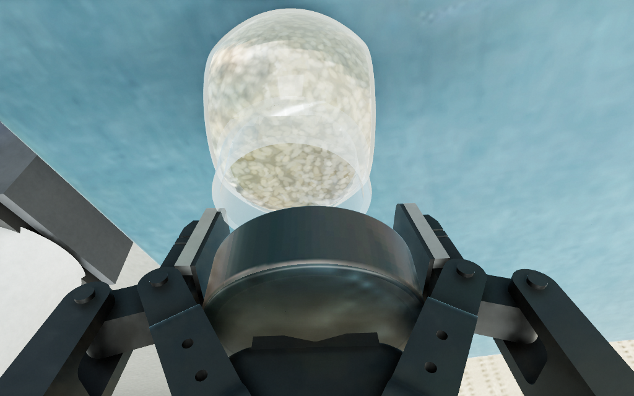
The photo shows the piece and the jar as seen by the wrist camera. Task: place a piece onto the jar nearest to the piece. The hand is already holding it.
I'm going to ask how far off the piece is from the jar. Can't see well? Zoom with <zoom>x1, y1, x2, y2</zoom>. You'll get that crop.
<zoom>140, 76, 460, 396</zoom>
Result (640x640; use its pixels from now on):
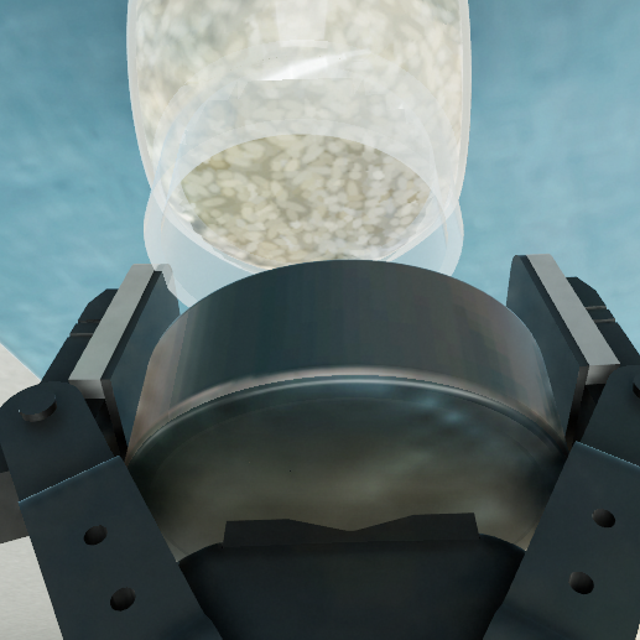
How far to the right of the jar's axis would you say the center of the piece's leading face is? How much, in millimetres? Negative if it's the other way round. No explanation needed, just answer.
7.3
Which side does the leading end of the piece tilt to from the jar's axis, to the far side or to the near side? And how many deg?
far side, 4°
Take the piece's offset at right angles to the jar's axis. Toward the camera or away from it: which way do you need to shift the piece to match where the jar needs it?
Toward
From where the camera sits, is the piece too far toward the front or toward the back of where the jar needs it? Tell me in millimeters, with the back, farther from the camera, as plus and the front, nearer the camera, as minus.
+5.8 mm
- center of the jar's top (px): (305, 250)
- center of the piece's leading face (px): (347, 400)
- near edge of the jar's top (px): (301, 117)
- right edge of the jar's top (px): (463, 249)
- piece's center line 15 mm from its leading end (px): (348, 483)
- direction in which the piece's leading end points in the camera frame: [-0.02, -0.66, 0.75]
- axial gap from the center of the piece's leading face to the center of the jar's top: 29.4 mm
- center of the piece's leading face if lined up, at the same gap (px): (302, 381)
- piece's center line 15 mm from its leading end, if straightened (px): (349, 486)
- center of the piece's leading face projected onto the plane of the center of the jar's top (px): (343, 270)
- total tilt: 4°
